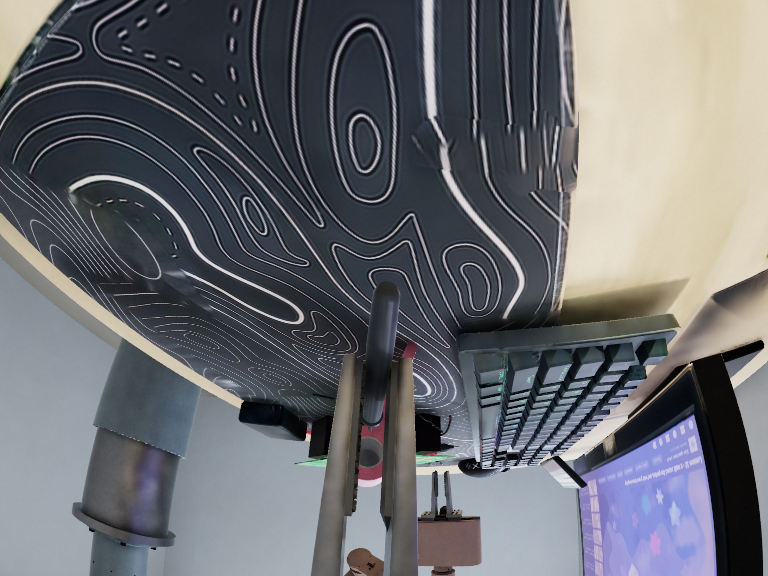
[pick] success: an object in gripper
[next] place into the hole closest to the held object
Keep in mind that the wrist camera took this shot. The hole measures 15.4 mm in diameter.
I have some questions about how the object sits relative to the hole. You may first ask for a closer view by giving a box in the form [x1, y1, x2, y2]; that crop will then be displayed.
[310, 410, 410, 510]
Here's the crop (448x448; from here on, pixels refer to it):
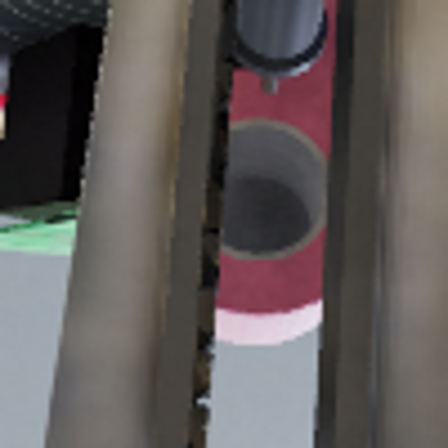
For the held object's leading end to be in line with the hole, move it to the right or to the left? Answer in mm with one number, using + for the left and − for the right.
0.8
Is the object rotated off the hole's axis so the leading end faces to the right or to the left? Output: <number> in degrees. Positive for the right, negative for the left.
-1
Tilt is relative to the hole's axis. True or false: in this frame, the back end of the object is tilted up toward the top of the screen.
True
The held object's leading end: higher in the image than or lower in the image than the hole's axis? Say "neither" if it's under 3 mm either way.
Higher
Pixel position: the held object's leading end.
(268, 92)
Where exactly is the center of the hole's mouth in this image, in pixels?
(258, 189)
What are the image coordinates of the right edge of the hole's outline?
(325, 190)
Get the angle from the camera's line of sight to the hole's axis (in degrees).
9°
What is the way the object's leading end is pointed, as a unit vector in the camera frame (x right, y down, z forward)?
[-0.07, 0.68, 0.73]
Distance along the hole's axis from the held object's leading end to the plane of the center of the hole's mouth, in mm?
Can't tell exactly from nearly end-on: roughly 0 to 20 mm. A look from the side would settle it.
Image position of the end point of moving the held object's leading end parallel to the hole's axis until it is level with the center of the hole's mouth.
(266, 122)
